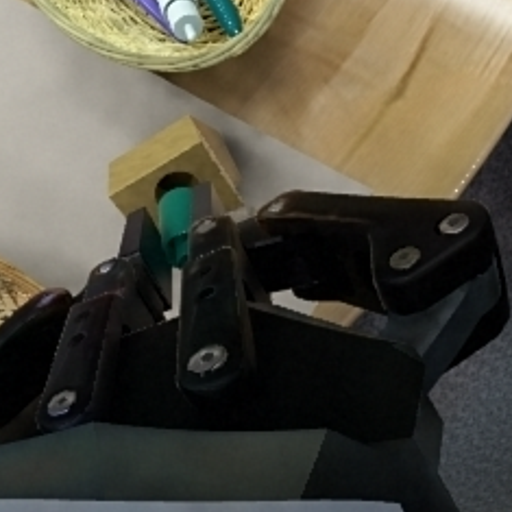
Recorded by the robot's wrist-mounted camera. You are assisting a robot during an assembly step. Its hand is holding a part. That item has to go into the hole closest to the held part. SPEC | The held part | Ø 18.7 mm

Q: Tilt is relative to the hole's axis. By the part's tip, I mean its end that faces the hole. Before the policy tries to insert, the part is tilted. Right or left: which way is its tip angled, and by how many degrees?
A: Right, 4 degrees
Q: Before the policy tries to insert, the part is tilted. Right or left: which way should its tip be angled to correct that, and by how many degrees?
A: Left, 4 degrees
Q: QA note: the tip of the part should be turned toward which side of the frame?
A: Left
